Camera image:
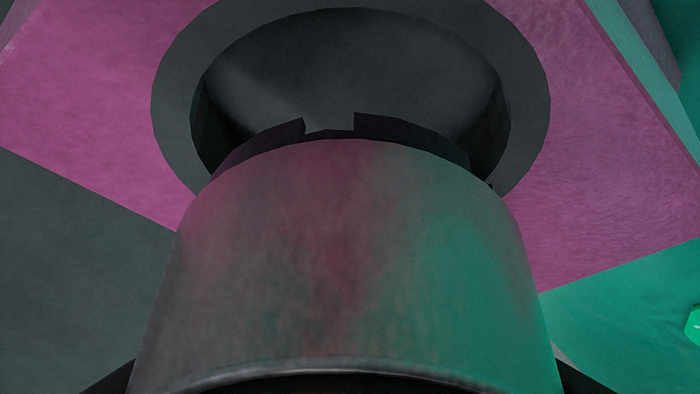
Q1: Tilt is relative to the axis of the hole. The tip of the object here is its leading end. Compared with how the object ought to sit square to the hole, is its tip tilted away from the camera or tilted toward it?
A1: Away from the camera
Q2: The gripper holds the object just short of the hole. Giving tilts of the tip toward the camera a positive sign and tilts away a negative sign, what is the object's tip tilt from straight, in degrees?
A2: -10°
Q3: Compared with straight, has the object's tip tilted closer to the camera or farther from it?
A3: Farther from the camera.
